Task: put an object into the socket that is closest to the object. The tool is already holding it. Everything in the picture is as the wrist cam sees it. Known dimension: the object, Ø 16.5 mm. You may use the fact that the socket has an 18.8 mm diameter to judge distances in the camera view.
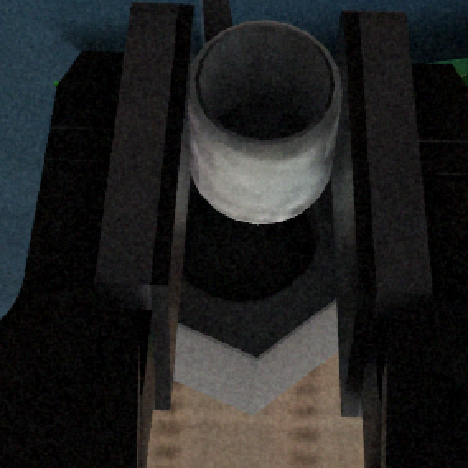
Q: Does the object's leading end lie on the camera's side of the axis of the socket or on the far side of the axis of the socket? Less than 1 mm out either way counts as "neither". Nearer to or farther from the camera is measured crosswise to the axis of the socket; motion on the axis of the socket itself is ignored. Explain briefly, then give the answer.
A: Leading end at (260, 162), socket at (241, 222)
Gap along the axis ≈ 7.6 mm
Pushed straight in, it lands at (259, 184)
Its miss has a component of 38.0 px away from the camera
Scale that way ≈ 8.08 px/mm
Offset = 38.0 / 8.08 = 4.7 mm
Answer: far side
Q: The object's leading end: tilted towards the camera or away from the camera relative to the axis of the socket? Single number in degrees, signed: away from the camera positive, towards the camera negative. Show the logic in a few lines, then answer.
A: If it were straight, the object would be seen about 20° from end-on
It's seen about 26° from end-on
Its rear end leans 26 - 20 = 6° away from the camera, so its leading end points towards the camera
Answer: -6
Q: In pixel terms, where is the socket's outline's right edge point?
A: (321, 225)
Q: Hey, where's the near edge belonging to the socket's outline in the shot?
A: (237, 301)
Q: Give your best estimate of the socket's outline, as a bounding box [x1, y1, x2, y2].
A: [161, 146, 321, 301]
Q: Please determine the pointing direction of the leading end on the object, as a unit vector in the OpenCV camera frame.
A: [-0.02, 0.56, 0.83]
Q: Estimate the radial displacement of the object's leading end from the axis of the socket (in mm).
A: 5.1 mm
